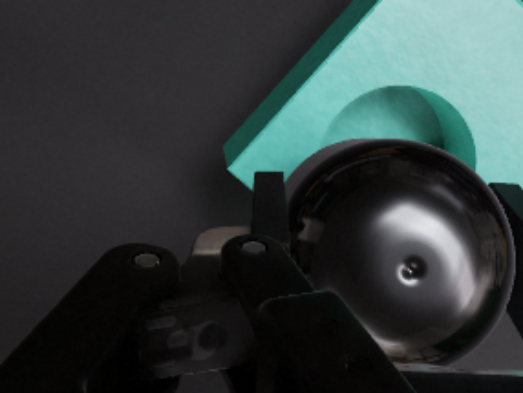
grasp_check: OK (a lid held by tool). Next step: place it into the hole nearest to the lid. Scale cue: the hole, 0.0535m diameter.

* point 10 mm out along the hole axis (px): (406, 172)

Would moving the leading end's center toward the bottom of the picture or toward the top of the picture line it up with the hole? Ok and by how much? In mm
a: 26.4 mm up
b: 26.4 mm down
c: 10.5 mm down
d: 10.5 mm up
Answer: d
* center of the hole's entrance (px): (396, 165)
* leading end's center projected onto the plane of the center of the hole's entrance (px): (337, 197)

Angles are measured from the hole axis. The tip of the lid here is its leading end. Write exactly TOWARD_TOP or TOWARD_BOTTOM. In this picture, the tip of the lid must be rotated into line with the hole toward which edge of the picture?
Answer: TOWARD_TOP
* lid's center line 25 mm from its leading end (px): (384, 248)
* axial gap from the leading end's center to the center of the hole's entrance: 39.5 mm
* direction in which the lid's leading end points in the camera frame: [0.03, 0.03, 1.00]
